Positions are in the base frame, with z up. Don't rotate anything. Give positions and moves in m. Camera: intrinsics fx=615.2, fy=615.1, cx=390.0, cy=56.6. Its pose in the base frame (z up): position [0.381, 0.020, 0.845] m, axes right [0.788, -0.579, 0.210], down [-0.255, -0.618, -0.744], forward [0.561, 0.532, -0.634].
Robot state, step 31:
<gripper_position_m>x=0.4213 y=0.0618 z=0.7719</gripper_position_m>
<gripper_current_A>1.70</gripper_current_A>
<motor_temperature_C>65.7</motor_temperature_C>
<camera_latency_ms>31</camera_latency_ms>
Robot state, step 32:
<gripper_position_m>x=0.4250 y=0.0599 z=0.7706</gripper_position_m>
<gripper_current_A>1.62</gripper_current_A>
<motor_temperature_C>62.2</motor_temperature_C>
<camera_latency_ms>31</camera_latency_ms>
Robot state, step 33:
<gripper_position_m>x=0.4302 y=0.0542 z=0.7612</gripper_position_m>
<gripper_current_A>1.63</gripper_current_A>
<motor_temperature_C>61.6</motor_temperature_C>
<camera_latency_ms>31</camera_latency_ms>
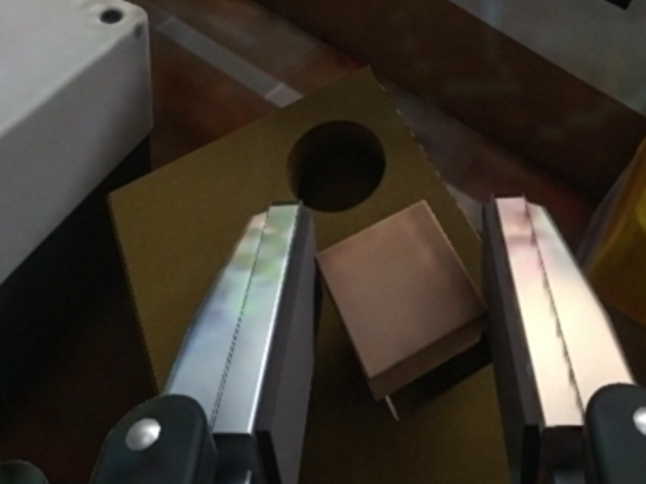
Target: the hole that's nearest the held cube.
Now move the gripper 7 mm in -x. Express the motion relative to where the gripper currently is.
x=-0.0070 y=0.0000 z=0.0000
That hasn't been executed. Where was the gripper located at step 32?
x=0.4250 y=0.0599 z=0.7706
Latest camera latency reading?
31 ms
